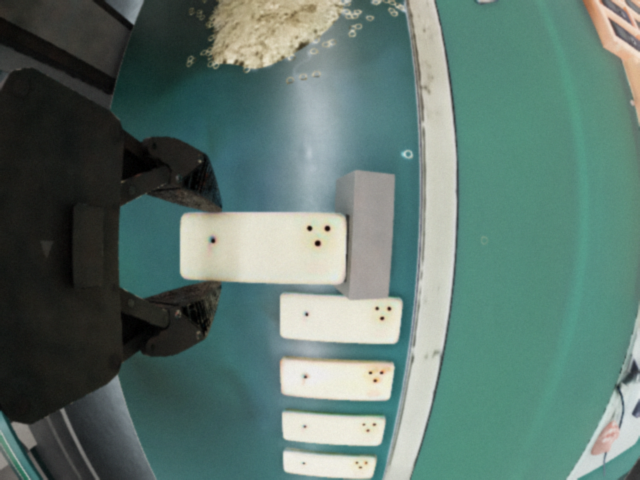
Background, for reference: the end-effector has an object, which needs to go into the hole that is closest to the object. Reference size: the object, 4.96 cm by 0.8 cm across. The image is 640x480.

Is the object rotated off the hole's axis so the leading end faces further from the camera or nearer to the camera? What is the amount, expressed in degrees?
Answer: nearer, 12 degrees

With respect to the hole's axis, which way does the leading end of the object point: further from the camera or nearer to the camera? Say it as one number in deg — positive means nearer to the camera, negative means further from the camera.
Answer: 12

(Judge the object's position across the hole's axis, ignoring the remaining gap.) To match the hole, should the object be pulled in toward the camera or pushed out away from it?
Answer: Pushed out

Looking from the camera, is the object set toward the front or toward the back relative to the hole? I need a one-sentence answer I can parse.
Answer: It is set toward the front.

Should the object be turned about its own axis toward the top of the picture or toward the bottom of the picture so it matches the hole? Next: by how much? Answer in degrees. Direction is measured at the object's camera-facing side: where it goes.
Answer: down, 5 degrees

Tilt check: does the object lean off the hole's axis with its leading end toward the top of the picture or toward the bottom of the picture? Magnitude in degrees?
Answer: 0 degrees

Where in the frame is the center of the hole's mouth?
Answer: (346, 249)

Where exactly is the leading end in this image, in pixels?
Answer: (345, 248)

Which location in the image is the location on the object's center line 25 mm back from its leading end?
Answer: (310, 248)

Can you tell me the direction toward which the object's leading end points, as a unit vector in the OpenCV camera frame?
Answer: [1.00, 0.01, 0.02]

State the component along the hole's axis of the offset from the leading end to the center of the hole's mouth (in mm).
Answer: 2.7 mm

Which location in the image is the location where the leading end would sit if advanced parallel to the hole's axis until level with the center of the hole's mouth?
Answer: (349, 248)

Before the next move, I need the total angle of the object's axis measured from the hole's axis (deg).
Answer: 12 degrees
